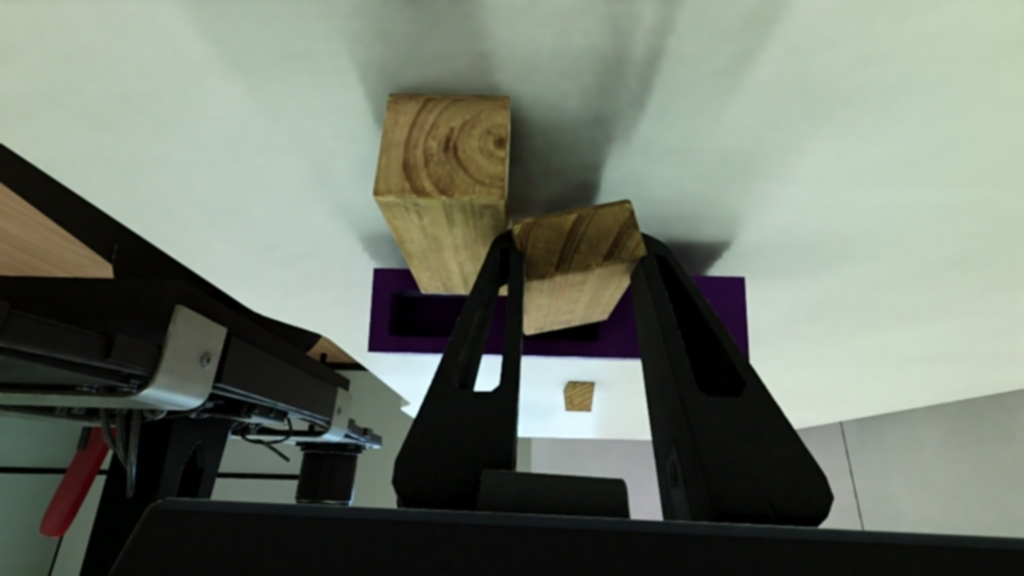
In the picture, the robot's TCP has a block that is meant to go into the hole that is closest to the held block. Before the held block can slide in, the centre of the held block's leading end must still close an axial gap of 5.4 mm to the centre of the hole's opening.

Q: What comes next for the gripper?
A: Tilt the block's tail end 8 deg down in the image, pivoting on its leading end. Turn it 12 deg clockwise, as seen from its tail end. Move the block 1.1 mm left and 2.9 mm down in the image. Then push it straight in.
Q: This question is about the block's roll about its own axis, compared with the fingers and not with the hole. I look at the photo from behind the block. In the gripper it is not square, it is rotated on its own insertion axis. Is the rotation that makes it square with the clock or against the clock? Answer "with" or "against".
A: with
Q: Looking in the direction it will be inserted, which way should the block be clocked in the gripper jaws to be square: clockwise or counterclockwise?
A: Clockwise
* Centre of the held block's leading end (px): [561, 306]
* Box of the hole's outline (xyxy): [513, 292, 599, 340]
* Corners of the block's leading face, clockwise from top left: [515, 293], [596, 277], [608, 320], [523, 336]
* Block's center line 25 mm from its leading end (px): [566, 284]
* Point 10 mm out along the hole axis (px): [559, 313]
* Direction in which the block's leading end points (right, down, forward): [0.02, 0.31, 0.95]
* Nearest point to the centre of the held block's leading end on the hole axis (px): [557, 314]
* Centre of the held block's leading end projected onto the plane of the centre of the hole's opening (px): [559, 308]
